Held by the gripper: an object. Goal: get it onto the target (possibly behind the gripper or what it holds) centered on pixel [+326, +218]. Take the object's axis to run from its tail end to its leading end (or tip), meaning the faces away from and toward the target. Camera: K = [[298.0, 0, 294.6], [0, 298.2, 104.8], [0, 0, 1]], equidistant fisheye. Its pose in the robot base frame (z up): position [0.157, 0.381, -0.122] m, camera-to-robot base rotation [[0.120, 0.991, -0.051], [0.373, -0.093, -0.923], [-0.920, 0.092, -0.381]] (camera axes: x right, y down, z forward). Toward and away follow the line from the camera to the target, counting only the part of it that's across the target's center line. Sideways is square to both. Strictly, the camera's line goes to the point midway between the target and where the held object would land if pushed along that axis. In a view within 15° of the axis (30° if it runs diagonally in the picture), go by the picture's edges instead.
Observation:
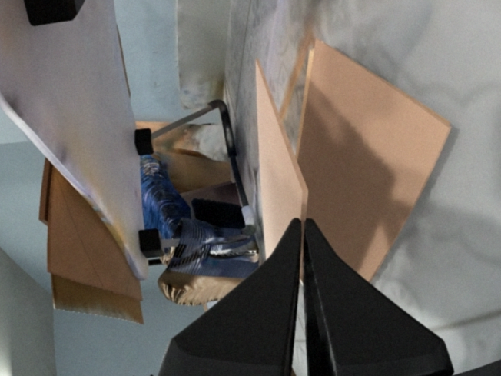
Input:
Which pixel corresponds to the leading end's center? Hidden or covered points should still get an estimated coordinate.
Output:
(276, 248)
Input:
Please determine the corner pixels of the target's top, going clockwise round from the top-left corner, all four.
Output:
(315, 33), (448, 128), (329, 336), (284, 244)
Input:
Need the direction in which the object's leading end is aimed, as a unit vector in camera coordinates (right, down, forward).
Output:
[0.97, -0.08, 0.21]
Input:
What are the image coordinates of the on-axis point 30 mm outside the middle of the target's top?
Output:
(293, 227)
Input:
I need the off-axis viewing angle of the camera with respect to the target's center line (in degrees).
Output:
66°
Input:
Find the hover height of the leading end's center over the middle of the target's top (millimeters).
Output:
47 mm
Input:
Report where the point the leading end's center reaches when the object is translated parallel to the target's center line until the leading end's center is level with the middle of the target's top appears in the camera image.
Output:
(328, 234)
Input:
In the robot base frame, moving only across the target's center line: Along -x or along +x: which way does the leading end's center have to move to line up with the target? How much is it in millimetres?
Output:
-x, 15 mm
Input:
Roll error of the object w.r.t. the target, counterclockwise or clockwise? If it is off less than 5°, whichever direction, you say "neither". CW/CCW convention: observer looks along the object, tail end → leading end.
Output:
neither
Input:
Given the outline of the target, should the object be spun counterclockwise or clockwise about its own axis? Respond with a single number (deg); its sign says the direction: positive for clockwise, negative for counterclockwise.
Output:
1
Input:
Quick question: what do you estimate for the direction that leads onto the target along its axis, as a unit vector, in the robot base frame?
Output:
[0.00, 0.00, -1.00]
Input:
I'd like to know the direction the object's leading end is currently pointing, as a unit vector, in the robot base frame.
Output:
[0.02, 0.17, -0.98]
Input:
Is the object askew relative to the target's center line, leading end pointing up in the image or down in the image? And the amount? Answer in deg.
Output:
Down, 5°
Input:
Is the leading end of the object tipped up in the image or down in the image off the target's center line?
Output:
Down
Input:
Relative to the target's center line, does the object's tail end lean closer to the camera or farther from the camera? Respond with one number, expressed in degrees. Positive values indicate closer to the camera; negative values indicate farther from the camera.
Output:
-9
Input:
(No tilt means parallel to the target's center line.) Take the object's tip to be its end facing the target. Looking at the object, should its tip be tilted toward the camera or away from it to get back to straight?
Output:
away
